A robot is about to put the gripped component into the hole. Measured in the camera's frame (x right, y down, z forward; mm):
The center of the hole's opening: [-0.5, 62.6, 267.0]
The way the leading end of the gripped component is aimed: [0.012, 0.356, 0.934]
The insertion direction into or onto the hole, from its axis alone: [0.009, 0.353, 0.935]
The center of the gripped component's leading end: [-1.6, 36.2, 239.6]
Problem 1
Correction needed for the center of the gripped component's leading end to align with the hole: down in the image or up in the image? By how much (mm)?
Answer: down, 15.0 mm
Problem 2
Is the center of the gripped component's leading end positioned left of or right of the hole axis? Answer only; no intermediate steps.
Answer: left
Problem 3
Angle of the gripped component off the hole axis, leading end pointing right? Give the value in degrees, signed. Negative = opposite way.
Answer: 0.2
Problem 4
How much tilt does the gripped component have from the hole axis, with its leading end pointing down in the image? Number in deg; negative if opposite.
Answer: 0.2
